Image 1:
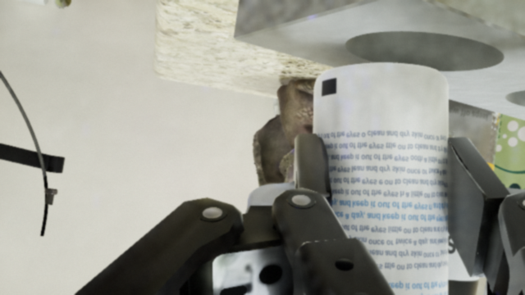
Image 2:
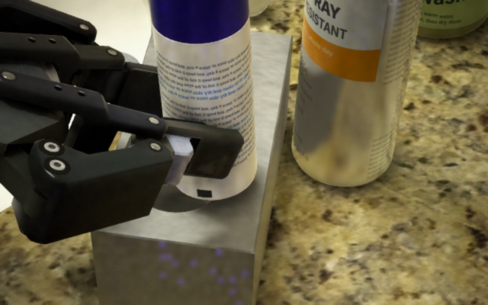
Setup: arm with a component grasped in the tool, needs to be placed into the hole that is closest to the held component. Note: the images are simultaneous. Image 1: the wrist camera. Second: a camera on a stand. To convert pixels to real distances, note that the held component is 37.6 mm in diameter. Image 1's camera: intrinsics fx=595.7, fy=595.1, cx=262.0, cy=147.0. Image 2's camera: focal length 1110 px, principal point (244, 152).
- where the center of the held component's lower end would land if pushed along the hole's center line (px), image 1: (381, 60)
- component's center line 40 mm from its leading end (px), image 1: (378, 214)
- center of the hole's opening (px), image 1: (421, 53)
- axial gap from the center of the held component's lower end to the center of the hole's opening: 4 mm
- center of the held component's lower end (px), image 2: (214, 173)
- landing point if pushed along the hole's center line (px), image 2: (213, 180)
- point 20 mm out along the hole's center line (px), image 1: (412, 128)
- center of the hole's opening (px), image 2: (177, 176)
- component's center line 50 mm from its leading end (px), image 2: (206, 83)
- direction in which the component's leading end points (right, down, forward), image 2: [0.04, 0.74, 0.67]
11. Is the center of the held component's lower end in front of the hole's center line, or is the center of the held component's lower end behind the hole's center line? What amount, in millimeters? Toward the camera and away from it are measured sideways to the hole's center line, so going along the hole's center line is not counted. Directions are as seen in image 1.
behind, 12 mm
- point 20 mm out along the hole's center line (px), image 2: (176, 145)
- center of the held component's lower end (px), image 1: (379, 74)
